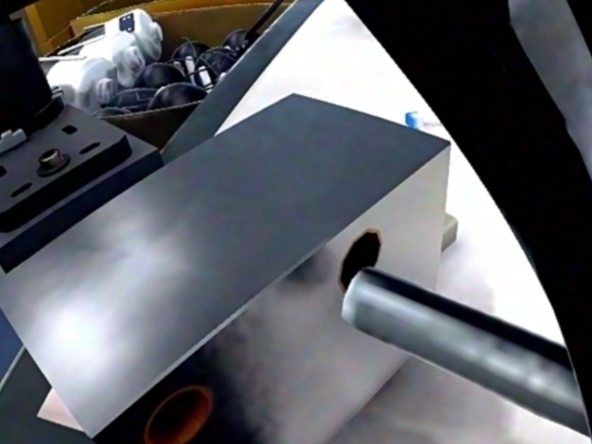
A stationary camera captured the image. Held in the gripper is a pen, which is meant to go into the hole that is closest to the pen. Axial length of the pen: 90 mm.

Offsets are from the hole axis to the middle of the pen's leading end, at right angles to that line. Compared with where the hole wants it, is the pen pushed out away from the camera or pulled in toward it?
Pulled in

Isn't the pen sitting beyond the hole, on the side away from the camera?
No

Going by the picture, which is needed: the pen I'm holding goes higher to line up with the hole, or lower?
higher

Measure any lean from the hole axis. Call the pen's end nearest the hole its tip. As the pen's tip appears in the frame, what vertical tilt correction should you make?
Tip tilted up

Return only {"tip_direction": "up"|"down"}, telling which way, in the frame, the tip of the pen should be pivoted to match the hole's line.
{"tip_direction": "up"}

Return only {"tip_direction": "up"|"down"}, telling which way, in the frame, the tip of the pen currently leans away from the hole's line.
{"tip_direction": "down"}

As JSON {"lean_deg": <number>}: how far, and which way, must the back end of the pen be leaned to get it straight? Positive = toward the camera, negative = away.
{"lean_deg": 3}

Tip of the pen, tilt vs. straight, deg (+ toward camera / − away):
3°
